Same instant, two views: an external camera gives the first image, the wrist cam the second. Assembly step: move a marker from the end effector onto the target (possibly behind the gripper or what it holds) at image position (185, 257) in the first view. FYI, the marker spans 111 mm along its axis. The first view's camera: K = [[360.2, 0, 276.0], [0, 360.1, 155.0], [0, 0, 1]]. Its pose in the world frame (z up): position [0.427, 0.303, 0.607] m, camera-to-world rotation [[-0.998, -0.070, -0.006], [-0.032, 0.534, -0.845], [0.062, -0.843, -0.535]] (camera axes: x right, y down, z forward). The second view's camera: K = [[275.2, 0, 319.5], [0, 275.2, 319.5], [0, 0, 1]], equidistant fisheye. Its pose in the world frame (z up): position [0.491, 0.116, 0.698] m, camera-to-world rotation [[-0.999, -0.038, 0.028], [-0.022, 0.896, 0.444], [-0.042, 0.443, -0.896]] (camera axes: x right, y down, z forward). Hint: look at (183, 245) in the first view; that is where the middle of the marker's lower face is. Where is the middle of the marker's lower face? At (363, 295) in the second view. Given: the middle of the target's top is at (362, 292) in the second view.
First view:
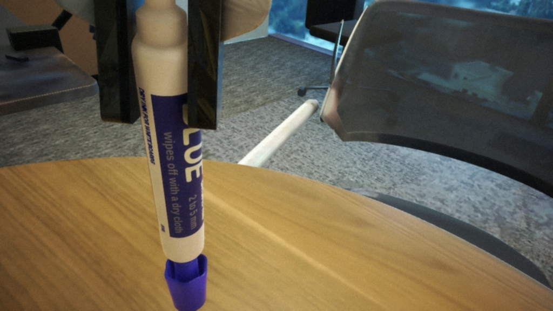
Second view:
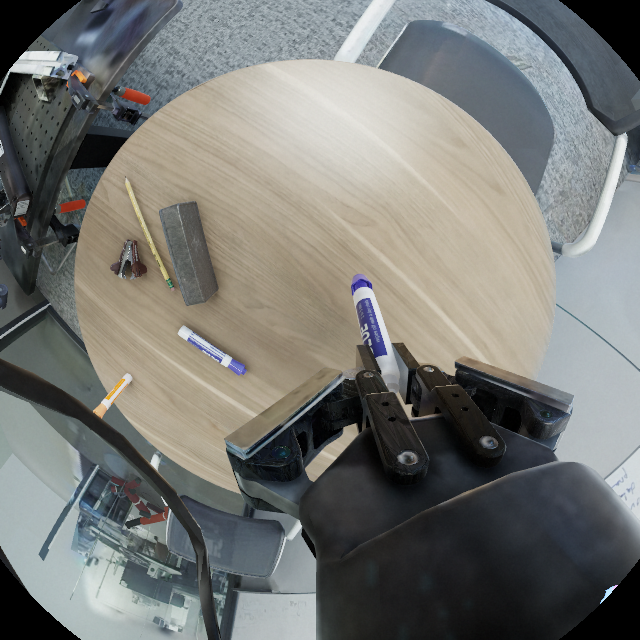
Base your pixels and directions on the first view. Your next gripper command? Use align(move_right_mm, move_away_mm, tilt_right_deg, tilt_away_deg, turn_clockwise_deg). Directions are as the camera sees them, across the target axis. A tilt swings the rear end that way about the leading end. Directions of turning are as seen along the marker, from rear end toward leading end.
align(0.2, 0.3, 0, 10, 0)
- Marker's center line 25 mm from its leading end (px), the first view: (179, 207)
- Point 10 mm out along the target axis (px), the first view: (183, 240)
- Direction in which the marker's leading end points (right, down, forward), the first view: [-0.12, 0.74, 0.66]
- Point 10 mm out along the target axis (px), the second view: (364, 296)
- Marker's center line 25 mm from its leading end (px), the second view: (368, 313)
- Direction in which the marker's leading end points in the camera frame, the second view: [-0.01, -0.58, 0.81]
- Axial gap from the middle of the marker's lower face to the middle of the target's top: 7.8 mm
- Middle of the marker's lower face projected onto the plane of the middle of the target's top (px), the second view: (362, 292)
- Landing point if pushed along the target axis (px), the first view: (184, 257)
